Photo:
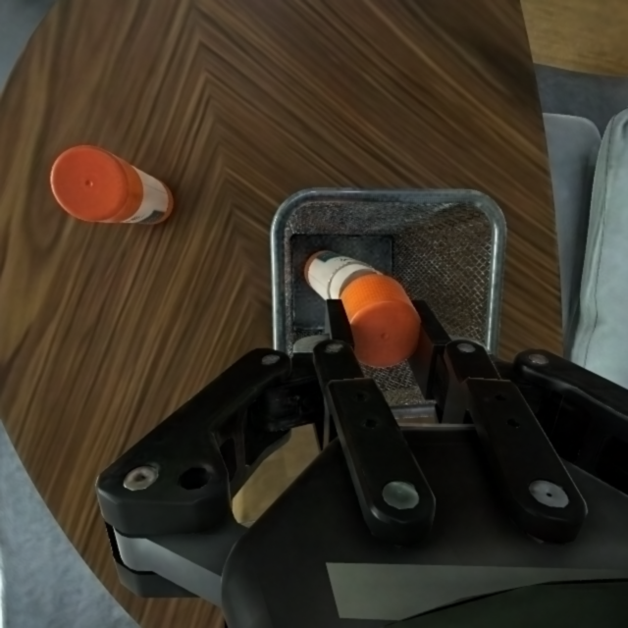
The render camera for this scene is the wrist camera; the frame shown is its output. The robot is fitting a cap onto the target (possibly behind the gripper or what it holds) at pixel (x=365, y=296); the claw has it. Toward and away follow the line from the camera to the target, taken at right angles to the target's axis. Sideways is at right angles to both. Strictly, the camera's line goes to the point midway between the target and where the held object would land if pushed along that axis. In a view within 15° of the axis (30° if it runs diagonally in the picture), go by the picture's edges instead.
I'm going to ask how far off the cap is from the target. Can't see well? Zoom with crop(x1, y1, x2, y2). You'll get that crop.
crop(310, 240, 440, 370)
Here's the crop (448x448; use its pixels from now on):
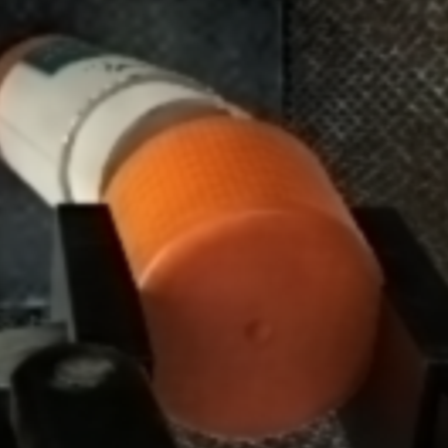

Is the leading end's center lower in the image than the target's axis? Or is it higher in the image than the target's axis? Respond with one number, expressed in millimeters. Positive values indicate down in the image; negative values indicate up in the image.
2.2

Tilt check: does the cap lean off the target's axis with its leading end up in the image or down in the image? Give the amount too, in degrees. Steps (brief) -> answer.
Leading end at (216, 228)
20 mm back along its center line: (249, 310)
If it were straight, that would be at (273, 263)
The difference has a component of 52.9 px down in the image
At about 9.77 px/mm, that's 52.9 / 9.77 = 5.4 mm
Its back end leans asin(5.4 / 20) = 16° that way, so its leading end points up in the image
=> up, 16 deg

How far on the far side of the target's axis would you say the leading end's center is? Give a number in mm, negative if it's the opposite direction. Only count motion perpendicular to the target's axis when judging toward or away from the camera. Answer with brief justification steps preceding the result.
Leading end at (216, 228), target at (192, 192)
Gap along the axis ≈ 15.6 mm
Pushed straight on, it lands at (180, 205)
Its miss has a component of 3.7 px closer to the camera
Scale that way ≈ 7.59 px/mm
Offset = 3.7 / 7.59 = 0.5 mm
=> -0.5
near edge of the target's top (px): (112, 144)
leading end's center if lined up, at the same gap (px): (229, 213)
